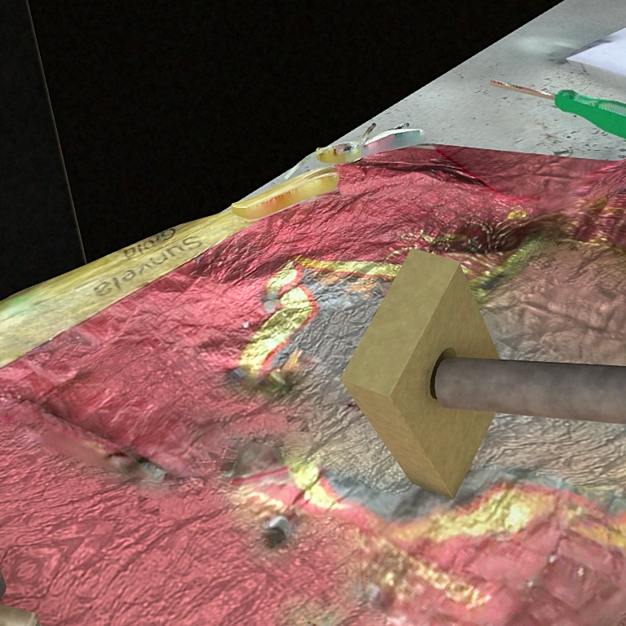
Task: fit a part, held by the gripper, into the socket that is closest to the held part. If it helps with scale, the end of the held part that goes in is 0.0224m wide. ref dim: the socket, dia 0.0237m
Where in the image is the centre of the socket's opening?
(443, 373)
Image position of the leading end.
(449, 382)
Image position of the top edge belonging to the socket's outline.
(452, 347)
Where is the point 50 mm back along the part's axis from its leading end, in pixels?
(554, 390)
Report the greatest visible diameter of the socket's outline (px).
54 px
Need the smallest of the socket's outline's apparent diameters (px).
21 px
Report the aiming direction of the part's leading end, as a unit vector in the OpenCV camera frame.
[-0.76, -0.02, 0.65]
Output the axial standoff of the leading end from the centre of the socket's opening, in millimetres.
5.9 mm
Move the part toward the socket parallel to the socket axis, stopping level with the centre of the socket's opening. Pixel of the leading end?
(437, 378)
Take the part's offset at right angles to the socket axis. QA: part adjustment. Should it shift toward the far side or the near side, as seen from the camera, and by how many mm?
Far side, 4.2 mm
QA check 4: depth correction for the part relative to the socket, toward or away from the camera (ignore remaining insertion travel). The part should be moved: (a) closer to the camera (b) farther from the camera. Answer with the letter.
b
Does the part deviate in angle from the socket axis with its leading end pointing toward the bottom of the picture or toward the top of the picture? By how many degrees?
down, 12.4°
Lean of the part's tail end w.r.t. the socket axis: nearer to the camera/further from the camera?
nearer
